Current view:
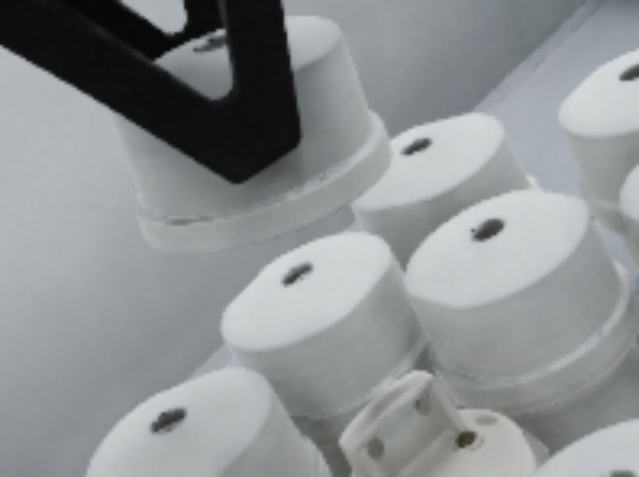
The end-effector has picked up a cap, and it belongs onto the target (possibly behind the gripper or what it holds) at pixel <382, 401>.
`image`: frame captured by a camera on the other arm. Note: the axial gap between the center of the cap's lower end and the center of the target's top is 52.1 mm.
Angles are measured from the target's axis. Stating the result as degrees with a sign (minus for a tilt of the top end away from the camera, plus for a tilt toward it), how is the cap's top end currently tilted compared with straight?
-2°

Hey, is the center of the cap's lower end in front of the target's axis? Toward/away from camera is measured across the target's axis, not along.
no

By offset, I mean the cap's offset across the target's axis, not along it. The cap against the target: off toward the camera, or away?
away

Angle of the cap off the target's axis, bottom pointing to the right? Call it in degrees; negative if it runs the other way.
-8
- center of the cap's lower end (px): x=268, y=190
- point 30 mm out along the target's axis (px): x=319, y=284
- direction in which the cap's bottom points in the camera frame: [0.29, 0.91, 0.29]
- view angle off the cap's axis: 70°
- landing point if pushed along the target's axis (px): x=379, y=397
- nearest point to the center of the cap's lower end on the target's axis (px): x=270, y=193
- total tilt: 9°
